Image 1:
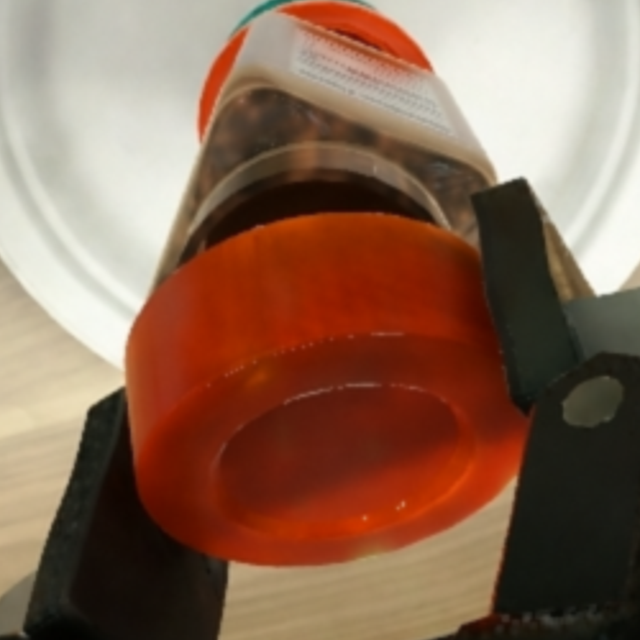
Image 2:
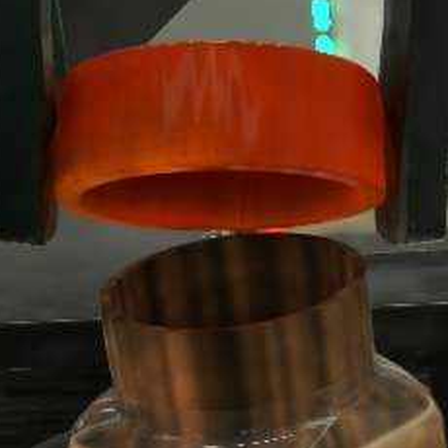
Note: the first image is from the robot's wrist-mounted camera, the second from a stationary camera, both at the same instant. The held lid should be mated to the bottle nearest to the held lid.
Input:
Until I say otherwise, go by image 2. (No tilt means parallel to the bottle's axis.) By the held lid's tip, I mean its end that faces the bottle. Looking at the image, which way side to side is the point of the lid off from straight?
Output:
Left

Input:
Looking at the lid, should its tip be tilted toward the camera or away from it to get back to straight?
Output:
away
